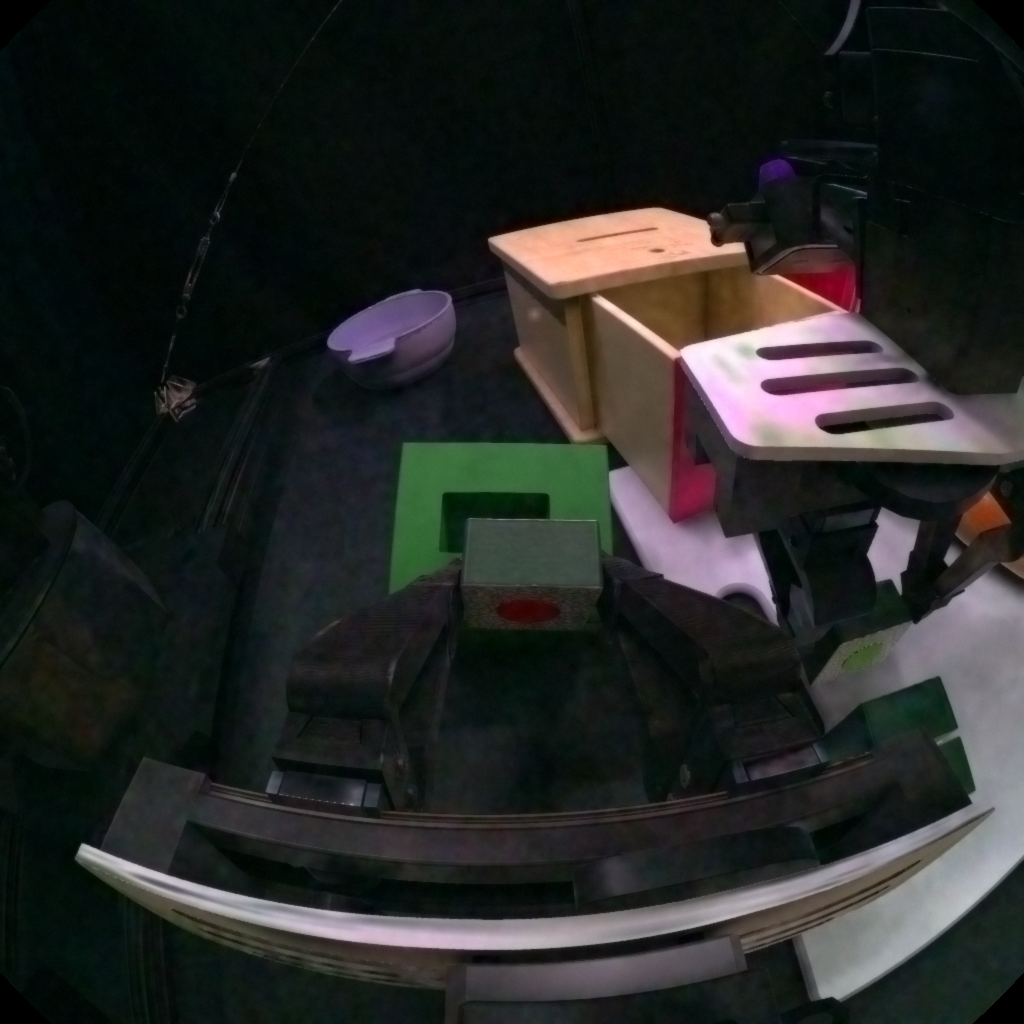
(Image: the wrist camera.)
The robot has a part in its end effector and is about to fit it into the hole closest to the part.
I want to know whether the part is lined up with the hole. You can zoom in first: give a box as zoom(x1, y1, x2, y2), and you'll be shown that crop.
zoom(340, 430, 730, 820)
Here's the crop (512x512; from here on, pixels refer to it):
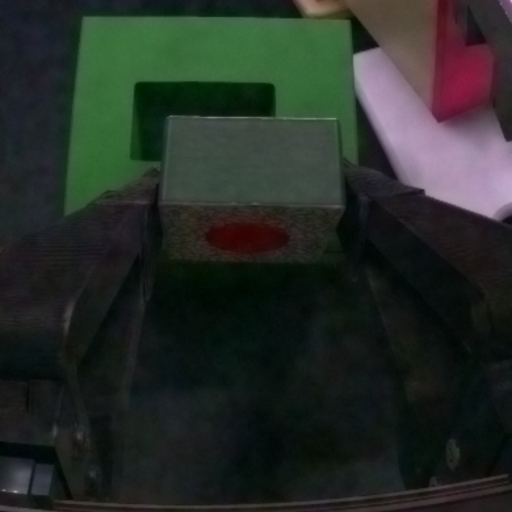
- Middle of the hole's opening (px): [203, 121]
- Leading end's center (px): [243, 222]
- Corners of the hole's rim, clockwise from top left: [134, 80], [275, 82], [275, 164], [129, 161]
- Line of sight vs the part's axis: 20°
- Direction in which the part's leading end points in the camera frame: [-0.01, 0.51, 0.86]
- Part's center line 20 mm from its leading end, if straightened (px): [246, 210]
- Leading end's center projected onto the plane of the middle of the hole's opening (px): [243, 223]
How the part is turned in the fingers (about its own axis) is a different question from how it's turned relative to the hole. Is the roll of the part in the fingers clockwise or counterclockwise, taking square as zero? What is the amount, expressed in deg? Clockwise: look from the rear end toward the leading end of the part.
2° clockwise
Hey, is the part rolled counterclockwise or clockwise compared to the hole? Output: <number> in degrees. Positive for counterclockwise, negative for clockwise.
0
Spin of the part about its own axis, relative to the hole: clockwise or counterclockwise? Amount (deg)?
0°
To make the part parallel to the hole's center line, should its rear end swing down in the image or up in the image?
Down
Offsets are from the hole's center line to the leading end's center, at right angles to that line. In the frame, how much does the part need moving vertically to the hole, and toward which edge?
27.5 mm, toward the top edge
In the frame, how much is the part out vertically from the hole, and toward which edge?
27.5 mm, toward the bottom edge
